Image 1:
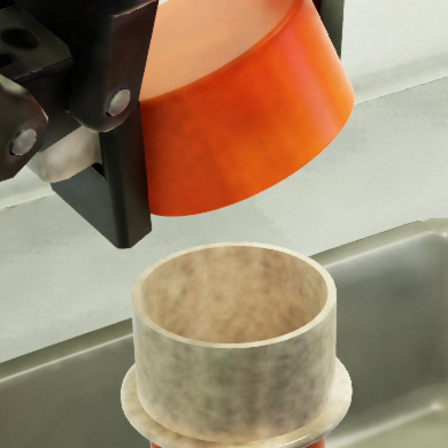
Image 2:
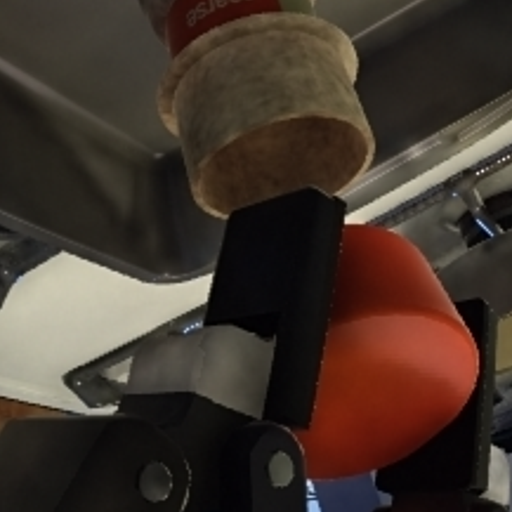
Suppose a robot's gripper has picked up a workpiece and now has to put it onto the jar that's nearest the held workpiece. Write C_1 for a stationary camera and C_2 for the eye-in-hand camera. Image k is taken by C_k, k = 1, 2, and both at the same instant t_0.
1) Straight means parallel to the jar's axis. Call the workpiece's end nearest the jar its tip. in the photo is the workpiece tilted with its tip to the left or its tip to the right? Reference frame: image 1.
right
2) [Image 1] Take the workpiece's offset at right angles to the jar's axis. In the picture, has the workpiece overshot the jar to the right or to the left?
It has overshot to the right.
